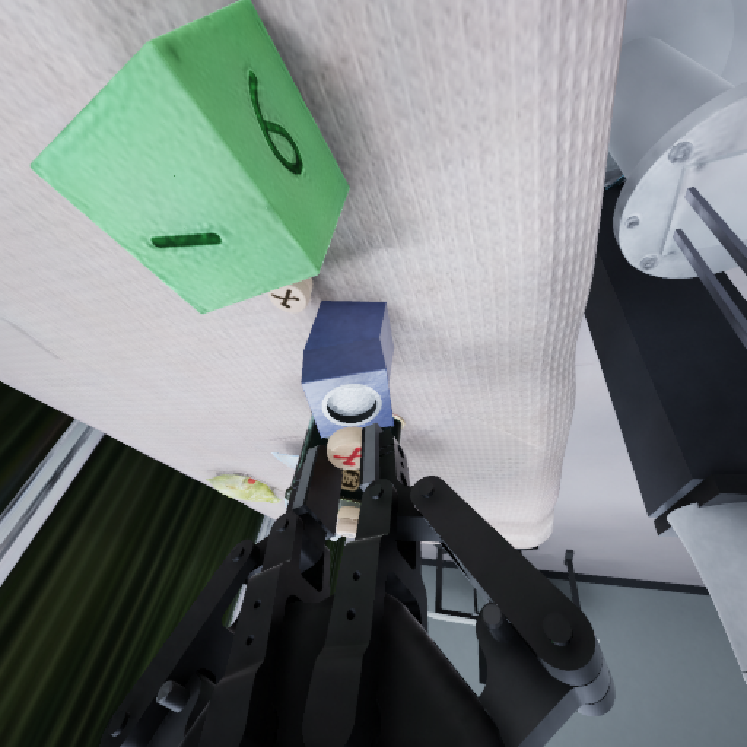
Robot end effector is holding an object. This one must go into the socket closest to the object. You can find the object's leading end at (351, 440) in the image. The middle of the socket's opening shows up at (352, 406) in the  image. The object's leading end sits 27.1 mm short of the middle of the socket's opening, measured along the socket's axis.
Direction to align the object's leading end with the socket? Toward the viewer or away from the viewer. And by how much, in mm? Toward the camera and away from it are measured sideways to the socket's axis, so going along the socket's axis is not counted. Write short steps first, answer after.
Leading end at (351, 440), socket at (352, 406)
Gap along the axis ≈ 27.1 mm
Pushed straight in, it lands at (348, 402)
Its miss has a component of 4.3 px toward the viewer
Scale that way ≈ 1.26 px/mm
Offset = 4.3 / 1.26 = 3.4 mm
Answer: 3.4 mm away

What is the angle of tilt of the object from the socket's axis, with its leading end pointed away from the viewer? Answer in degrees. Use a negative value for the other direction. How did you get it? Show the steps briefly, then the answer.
If it were straight, the object would be seen about 51° from end-on
It's seen about 54° from end-on
Its tail end leans 54 - 51 = 3° away from the viewer, so its leading end points toward the viewer
Answer: -3

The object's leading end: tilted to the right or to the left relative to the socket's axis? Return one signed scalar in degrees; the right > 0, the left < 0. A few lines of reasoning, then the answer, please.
Leading end at (351, 440)
10 mm back along its center line: (353, 457)
If it were straight, that would be at (353, 456)
The difference has a component of 0.1 px to the left
At about 2.1 px/mm, that's 0.1 / 2.1 = 0.0 mm
Its tail end leans asin(0.0 / 10) = 0° that way
Answer: 0

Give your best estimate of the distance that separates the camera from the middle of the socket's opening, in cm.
19.3 cm
